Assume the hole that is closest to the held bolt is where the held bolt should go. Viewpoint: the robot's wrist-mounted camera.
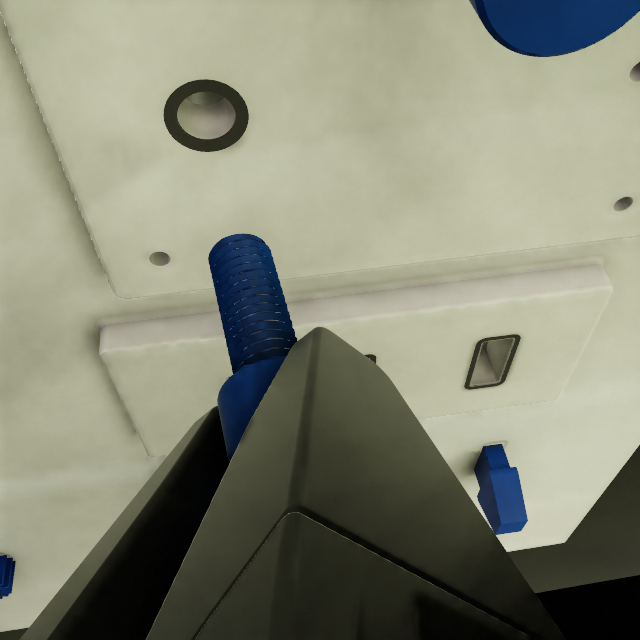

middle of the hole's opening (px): (206, 117)
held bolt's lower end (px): (239, 255)
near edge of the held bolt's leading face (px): (238, 233)
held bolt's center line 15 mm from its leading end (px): (263, 349)
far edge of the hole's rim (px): (209, 141)
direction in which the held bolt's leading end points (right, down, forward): [-0.25, -0.78, 0.57]
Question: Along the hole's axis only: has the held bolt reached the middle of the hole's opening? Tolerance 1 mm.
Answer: no
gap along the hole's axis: 28.0 mm
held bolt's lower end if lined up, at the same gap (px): (216, 248)
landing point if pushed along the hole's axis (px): (226, 125)
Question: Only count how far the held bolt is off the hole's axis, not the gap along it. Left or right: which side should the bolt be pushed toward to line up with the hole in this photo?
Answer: left
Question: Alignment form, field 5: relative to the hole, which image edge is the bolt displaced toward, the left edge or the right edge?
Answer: Right edge
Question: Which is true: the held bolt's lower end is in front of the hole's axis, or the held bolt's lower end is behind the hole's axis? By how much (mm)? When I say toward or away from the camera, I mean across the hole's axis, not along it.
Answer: behind, 1.6 mm
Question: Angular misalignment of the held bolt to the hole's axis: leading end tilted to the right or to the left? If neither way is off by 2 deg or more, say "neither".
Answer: left
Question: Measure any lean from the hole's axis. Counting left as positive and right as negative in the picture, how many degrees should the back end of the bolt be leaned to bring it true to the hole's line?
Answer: 6°
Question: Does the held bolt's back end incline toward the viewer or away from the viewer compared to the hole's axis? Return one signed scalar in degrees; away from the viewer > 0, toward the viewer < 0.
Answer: 1
